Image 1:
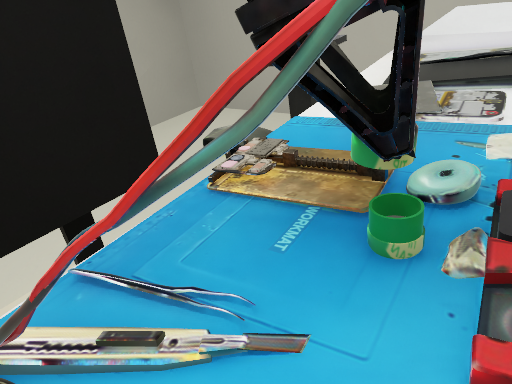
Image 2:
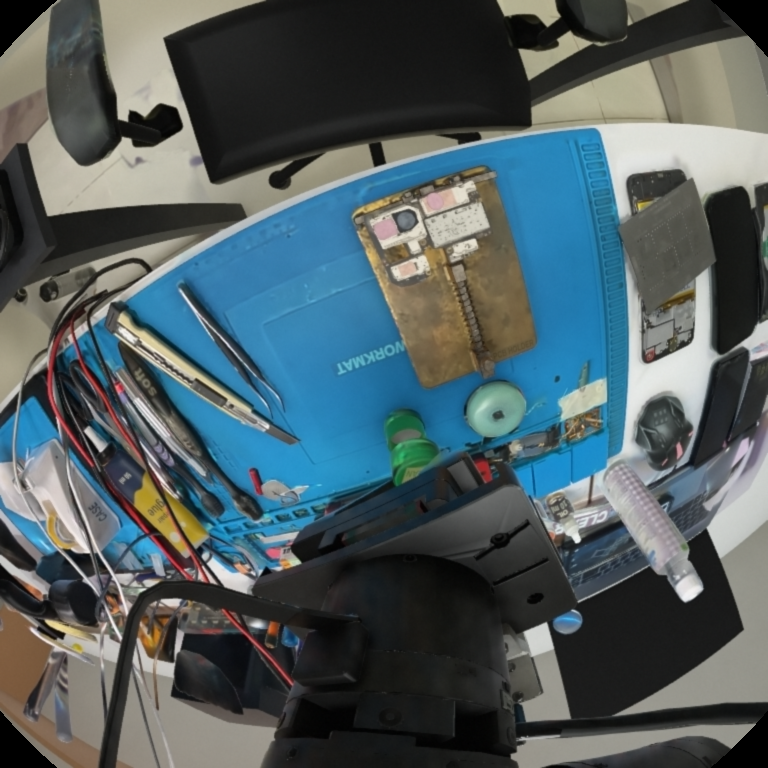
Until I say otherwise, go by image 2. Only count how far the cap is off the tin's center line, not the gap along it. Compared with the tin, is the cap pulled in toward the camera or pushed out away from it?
Pulled in

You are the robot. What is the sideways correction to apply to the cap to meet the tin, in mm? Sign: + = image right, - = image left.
-2.8 mm

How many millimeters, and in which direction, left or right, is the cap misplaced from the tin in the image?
2.8 mm, right

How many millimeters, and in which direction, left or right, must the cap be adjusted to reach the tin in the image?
2.8 mm, left

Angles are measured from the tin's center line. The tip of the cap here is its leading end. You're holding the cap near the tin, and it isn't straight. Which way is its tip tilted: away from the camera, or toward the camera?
toward

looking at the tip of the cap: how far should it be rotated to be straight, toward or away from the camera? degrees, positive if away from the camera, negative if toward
+4°
